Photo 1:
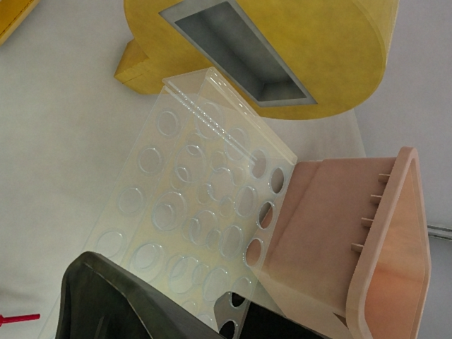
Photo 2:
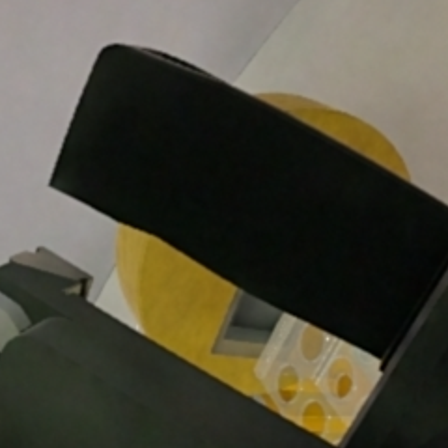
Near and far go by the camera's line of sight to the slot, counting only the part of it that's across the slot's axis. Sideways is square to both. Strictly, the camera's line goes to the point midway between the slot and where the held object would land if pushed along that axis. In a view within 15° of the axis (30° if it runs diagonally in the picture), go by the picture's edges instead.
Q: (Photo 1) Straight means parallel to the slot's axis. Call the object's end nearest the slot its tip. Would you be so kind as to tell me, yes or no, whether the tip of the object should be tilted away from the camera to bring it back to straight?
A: No
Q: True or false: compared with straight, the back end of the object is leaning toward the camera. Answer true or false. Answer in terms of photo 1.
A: true
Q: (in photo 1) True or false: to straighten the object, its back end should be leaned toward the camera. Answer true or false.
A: false
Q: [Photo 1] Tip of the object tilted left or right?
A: Right
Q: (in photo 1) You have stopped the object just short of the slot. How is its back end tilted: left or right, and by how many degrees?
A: Left, 4°
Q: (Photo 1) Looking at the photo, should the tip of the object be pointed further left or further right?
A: It should be pointed further left.
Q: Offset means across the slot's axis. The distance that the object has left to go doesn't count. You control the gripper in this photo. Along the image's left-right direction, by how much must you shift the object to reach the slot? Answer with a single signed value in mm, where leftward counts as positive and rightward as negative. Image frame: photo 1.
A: +4.0 mm
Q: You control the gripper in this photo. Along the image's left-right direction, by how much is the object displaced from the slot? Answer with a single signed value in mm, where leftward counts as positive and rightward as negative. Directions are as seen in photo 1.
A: -4.0 mm
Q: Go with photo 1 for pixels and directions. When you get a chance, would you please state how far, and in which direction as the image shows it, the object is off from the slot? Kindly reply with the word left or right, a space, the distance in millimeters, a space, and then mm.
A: right 4.0 mm
